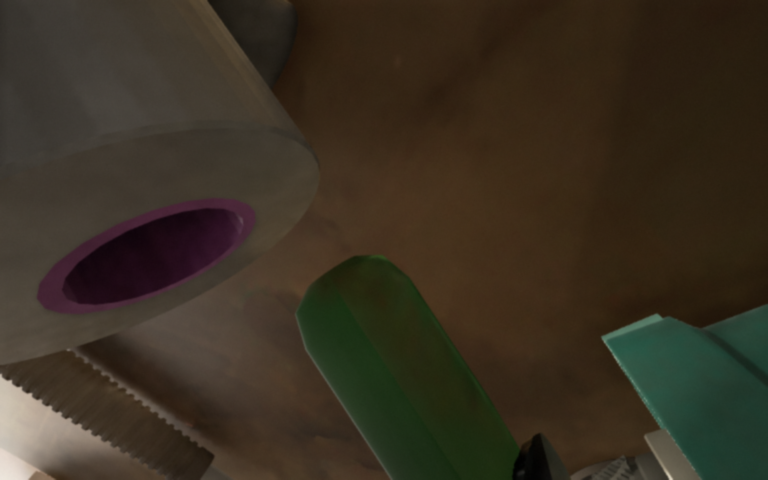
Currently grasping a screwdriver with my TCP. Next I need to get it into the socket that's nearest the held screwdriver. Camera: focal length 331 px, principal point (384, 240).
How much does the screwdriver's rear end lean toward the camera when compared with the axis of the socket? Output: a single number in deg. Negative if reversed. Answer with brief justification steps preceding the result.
If it were straight, the screwdriver would be seen about 82° from end-on
It's seen about 85° from end-on
Its rear end leans 85 - 82 = 3° away from the camera, so its leading end points toward the camera
Answer: -3
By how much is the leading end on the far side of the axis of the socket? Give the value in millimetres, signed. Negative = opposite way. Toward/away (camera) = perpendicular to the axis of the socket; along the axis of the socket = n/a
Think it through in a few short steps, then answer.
Leading end at (332, 270), socket at (167, 257)
Gap along the axis ≈ 14.8 mm
Pushed straight in, it lands at (293, 213)
Its miss has a component of 20.4 px away from the camera
Scale that way ≈ 2.04 px/mm
Offset = 20.4 / 2.04 = 10.0 mm
Answer: 10.0
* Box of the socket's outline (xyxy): [61, 208, 243, 304]
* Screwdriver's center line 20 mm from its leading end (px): (386, 354)
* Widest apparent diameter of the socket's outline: 194 px
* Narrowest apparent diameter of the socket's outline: 67 px
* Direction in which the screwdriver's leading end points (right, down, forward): [-0.55, -0.83, 0.07]
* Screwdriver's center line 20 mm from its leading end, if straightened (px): (389, 354)
